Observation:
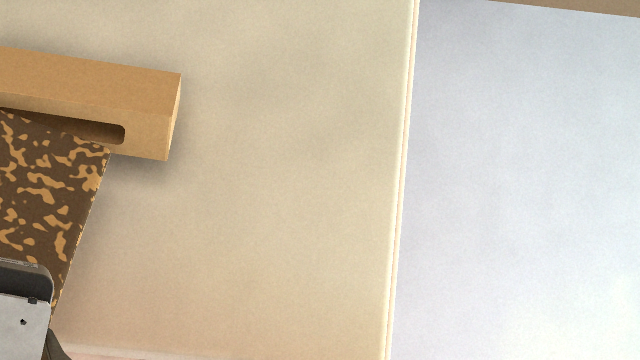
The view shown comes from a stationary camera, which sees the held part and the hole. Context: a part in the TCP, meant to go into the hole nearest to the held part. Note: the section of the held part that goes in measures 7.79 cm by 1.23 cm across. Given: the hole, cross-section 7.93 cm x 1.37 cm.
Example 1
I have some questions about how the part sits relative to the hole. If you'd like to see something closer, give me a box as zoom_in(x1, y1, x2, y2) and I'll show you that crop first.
zoom_in(0, 30, 220, 250)
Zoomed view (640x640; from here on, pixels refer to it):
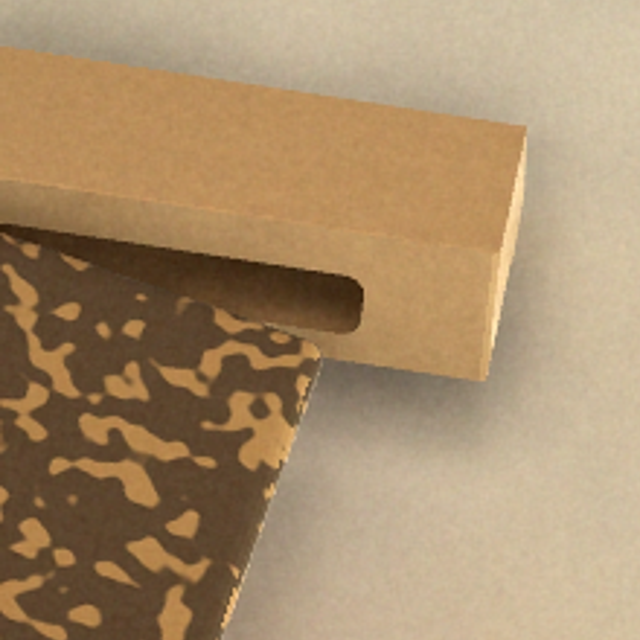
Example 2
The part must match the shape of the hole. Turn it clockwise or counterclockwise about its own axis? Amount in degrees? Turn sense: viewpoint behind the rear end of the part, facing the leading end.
Counterclockwise, 9°
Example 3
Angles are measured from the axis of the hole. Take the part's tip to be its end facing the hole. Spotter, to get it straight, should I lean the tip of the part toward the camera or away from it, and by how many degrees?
Away from the camera, 14°
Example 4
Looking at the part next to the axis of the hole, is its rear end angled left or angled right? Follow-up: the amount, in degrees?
Left, 5°
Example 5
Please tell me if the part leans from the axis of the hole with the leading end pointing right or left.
Right
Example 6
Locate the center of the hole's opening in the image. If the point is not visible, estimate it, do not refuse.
(145, 274)
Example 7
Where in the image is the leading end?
(120, 286)
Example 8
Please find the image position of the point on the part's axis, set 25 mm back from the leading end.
(77, 392)
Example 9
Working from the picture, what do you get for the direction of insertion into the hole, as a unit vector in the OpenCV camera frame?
[0.08, -0.63, 0.77]
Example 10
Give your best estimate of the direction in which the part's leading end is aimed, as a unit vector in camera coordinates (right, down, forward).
[0.23, -0.77, 0.60]
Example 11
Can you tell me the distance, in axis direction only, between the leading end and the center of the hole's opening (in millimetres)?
5.0 mm
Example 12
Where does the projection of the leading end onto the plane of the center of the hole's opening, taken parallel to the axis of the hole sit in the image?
(124, 268)
